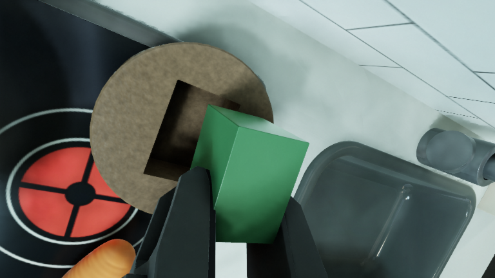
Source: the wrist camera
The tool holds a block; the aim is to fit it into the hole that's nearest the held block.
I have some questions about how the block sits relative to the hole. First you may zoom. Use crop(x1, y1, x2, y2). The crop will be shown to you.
crop(140, 0, 390, 250)
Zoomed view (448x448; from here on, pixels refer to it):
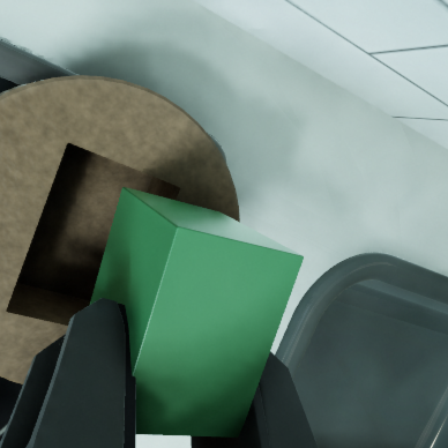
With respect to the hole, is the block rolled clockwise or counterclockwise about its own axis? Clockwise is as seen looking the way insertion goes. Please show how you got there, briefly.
Across its leading end, its midline runs from (130, 345) to (174, 199)
Matched to the hole, that would run from (123, 343) to (181, 202)
So it's rolled about 6° counterclockwise
Answer: Counterclockwise
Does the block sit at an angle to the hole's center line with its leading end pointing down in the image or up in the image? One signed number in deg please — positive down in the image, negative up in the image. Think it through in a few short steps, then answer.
Leading end at (151, 274)
30 mm back along its center line: (197, 327)
If it were straight, that would be at (198, 326)
The difference has a component of 0.5 px down in the image
At about 4.73 px/mm, that's 0.5 / 4.73 = 0.1 mm
Its rear end leans asin(0.1 / 30) = 0° that way
Answer: 0
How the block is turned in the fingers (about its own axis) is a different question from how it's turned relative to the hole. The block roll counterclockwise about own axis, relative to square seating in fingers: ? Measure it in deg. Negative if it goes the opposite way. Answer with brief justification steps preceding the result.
Across its leading end, its midline runs from (130, 345) to (174, 199)
Square in the fingers, that would run from (121, 343) to (183, 202)
So it's rolled about 7° counterclockwise
Answer: +7
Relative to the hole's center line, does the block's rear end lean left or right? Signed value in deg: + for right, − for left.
0
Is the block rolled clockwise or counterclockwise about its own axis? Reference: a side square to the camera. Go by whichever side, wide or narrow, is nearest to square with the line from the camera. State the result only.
Counterclockwise
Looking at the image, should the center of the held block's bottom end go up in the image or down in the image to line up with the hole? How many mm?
7.8 mm up
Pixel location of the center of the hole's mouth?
(96, 247)
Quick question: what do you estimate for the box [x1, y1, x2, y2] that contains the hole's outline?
[5, 142, 180, 337]
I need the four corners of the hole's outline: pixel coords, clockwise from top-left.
(67, 142), (180, 187), (120, 337), (5, 311)
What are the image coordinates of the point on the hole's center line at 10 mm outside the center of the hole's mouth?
(105, 260)
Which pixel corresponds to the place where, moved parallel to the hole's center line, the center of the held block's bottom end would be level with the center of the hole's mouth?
(149, 271)
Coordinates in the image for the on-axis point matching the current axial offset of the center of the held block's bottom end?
(97, 250)
